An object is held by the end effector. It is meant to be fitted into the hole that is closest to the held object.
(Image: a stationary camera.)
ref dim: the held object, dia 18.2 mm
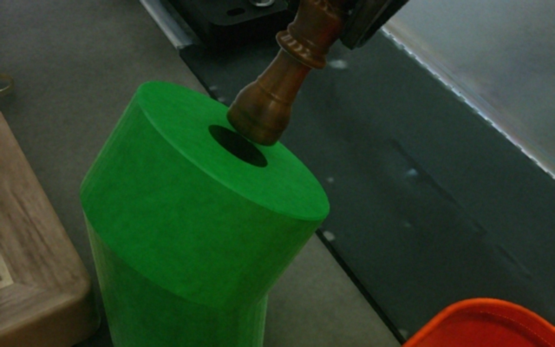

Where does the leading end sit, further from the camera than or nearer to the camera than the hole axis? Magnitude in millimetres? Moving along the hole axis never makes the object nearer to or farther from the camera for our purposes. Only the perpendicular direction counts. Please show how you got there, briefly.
Leading end at (250, 128), hole at (238, 145)
Gap along the axis ≈ 5.1 mm
Pushed straight in, it lands at (241, 141)
Its miss has a component of 5.0 px further from the camera
Scale that way ≈ 0.91 px/mm
Offset = 5.0 / 0.91 = 5.5 mm
=> Further, 5.5 mm

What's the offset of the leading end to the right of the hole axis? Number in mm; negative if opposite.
0.2

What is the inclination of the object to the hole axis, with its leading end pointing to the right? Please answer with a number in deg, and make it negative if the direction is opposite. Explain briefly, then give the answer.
Leading end at (250, 128)
30 mm back along its center line: (302, 49)
If it were straight, that would be at (304, 48)
The difference has a component of 1.8 px to the left
At about 3.38 px/mm, that's 1.8 / 3.38 = 0.5 mm
Its tail end leans asin(0.5 / 30) = 1° that way, so its leading end points to the right
=> 1

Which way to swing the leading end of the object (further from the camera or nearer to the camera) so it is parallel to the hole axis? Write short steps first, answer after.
If it were straight, the object would be seen about 75° from end-on
It's seen about 69° from end-on
Its tail end leans 75 - 69 = 6° nearer to the camera, so its leading end points further from the camera
=> Nearer

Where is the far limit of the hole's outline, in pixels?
(243, 137)

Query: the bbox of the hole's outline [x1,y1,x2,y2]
[208, 124, 267, 167]

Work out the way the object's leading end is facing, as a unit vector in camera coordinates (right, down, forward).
[-0.52, 0.76, 0.39]
